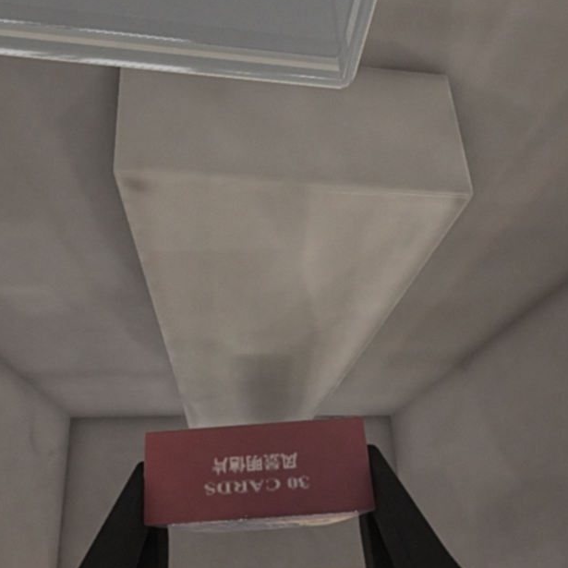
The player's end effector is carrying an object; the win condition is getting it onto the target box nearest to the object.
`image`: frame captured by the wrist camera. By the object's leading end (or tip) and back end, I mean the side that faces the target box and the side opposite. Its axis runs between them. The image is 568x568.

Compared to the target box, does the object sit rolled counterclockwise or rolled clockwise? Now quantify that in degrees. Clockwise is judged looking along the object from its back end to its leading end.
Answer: Counterclockwise, 8°

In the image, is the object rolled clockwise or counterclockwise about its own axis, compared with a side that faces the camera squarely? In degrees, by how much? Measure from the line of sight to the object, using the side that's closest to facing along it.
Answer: Counterclockwise, 2°

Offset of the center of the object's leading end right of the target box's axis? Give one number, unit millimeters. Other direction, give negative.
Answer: -0.5

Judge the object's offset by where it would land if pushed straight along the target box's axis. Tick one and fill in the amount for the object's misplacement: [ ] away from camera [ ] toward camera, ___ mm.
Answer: Away from camera, 9.7 mm

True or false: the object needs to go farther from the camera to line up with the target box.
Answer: False

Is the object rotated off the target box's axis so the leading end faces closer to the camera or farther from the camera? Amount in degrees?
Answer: 0°

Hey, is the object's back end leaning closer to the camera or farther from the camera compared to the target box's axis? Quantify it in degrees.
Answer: 0°
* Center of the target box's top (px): (258, 387)
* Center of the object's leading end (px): (260, 458)
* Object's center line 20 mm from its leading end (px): (263, 516)
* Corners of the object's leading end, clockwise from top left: (143, 429), (363, 413), (322, 474), (206, 482)
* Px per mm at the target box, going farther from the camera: 1.2
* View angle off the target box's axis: 66°
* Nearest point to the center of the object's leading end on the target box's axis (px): (261, 452)
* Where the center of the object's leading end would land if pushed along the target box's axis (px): (257, 398)
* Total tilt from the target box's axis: 1°
